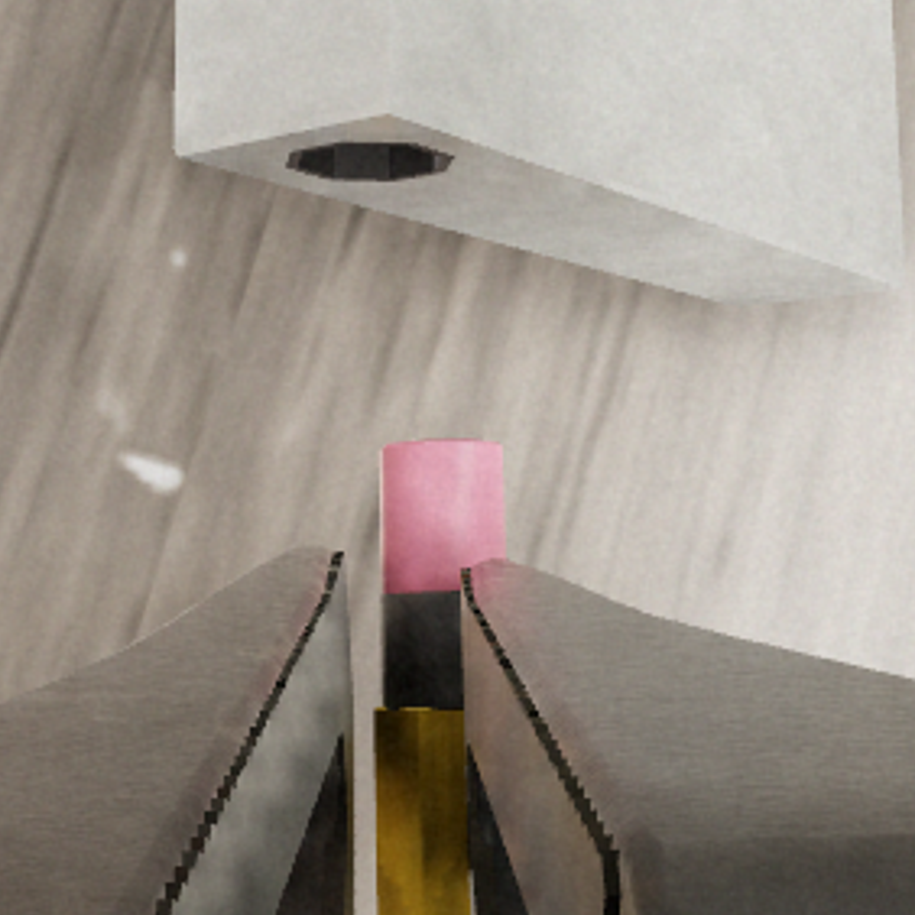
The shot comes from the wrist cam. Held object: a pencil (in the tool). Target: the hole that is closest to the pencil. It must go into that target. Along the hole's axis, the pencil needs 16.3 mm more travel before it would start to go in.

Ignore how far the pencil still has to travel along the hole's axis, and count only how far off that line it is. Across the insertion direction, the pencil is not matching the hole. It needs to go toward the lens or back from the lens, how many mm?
Toward the lens, 8 mm.

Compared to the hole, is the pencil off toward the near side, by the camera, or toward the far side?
Toward the far side, 8 mm.

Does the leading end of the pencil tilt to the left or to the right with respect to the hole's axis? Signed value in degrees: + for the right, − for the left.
-1

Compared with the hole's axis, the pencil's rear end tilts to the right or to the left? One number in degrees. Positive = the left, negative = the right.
-1

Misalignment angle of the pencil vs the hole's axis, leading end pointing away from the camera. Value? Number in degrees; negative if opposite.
1

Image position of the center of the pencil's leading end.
(440, 444)

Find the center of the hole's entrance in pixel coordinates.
(369, 162)

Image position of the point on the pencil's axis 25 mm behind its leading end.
(450, 855)

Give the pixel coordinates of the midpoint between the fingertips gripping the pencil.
(443, 675)

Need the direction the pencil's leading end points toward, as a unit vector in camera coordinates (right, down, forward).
[-0.03, -0.98, 0.17]

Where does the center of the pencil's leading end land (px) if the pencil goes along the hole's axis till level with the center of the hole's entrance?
(437, 191)

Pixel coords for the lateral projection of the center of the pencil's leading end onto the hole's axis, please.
(370, 433)
